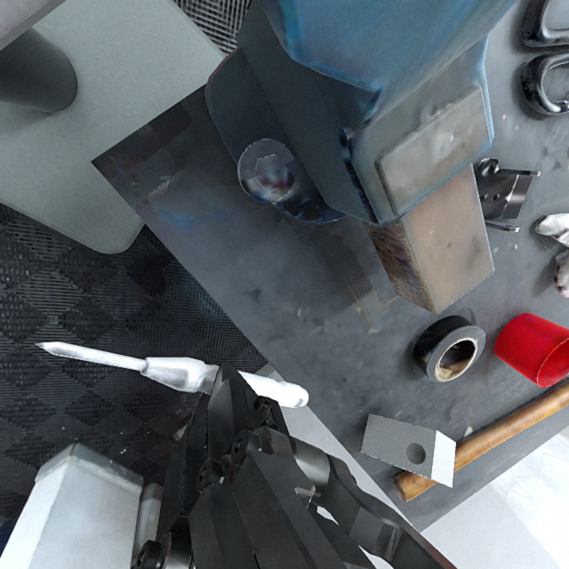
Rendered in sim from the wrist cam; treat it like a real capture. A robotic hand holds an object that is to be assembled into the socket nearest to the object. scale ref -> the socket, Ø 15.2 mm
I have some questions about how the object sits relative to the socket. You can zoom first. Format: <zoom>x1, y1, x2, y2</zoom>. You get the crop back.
<zoom>210, 299, 480, 569</zoom>
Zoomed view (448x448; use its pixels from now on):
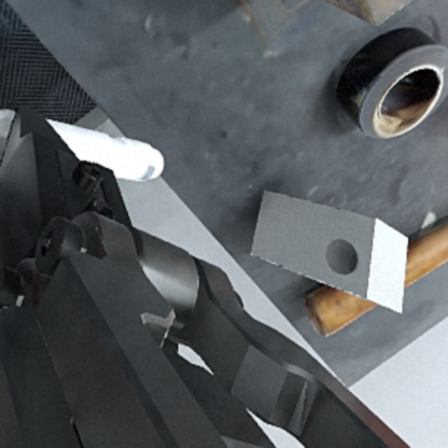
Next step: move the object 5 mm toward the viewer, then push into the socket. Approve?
No. Swing the object's tail end 8.4 degrees toward the top of the picture and 11.1 degrees away from the viewer, pivoting on its leading end. Then make that move, and push it straight in.
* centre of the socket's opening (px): [341, 256]
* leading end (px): [154, 164]
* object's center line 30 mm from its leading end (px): [97, 152]
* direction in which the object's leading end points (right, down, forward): [0.62, 0.38, 0.68]
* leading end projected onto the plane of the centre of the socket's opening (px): [331, 251]
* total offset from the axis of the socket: 5 mm
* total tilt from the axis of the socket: 13.9 degrees
